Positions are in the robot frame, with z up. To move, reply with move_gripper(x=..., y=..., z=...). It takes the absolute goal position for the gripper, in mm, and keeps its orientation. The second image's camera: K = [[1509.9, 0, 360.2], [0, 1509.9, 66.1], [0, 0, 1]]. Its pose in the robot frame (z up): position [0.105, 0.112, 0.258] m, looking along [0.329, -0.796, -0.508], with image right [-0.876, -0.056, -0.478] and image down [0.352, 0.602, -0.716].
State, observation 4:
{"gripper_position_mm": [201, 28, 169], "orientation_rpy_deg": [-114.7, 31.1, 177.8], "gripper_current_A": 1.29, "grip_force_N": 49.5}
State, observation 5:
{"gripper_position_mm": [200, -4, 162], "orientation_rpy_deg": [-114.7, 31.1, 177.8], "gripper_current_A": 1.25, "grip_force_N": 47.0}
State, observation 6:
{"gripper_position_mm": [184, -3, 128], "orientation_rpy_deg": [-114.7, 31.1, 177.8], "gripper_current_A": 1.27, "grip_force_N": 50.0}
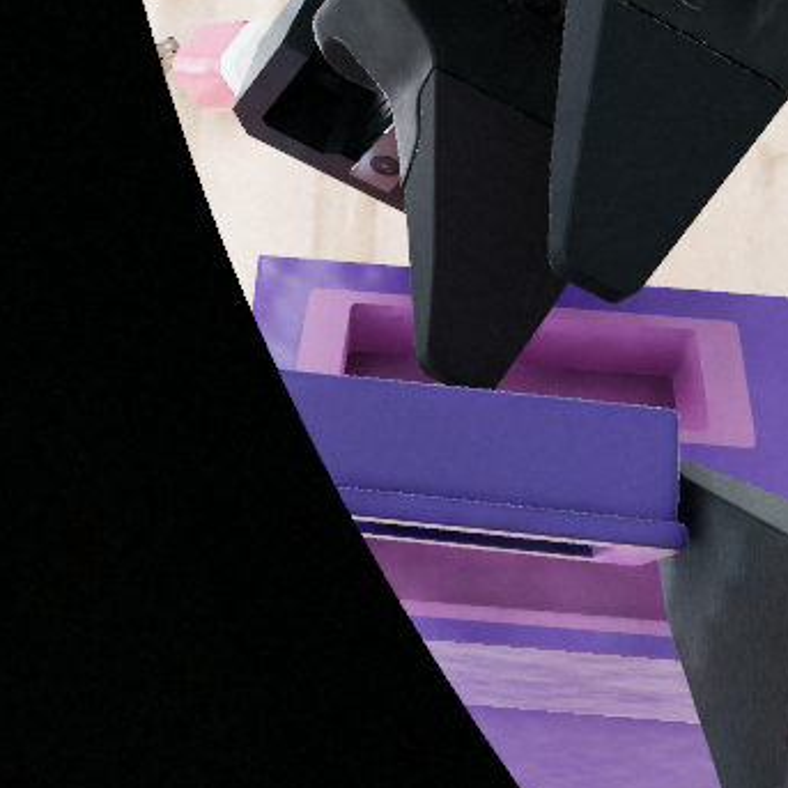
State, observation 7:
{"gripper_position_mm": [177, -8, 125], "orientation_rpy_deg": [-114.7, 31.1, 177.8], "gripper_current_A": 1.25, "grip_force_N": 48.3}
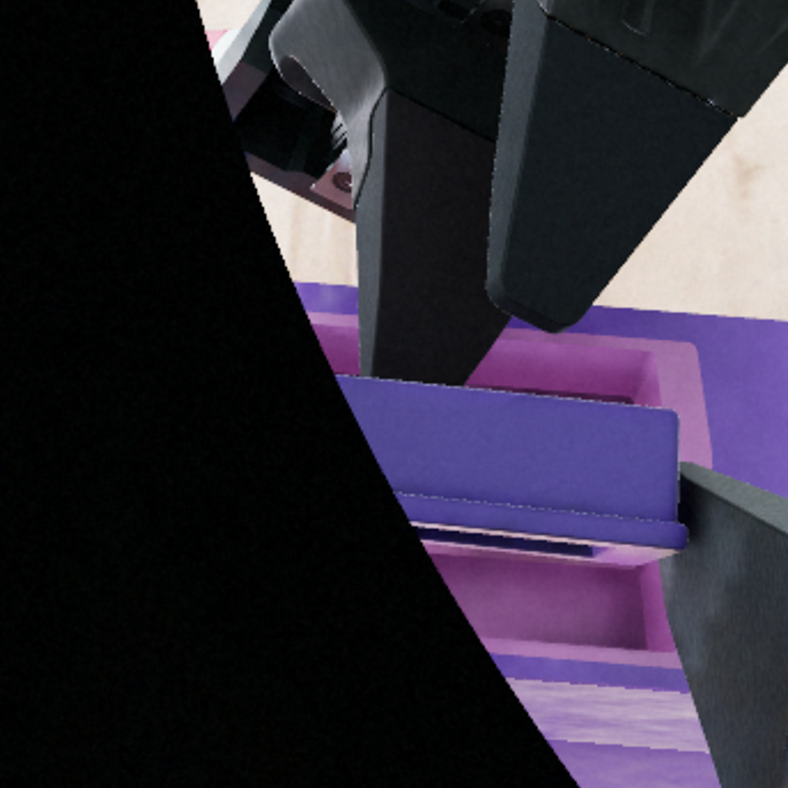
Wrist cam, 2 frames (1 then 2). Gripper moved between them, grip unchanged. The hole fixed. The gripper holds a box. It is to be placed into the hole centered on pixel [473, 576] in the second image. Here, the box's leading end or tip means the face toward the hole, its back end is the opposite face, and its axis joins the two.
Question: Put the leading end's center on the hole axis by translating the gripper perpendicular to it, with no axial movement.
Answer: move_gripper(x=167, y=-9, z=119)

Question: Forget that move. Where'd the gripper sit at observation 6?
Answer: [184, -3, 128]
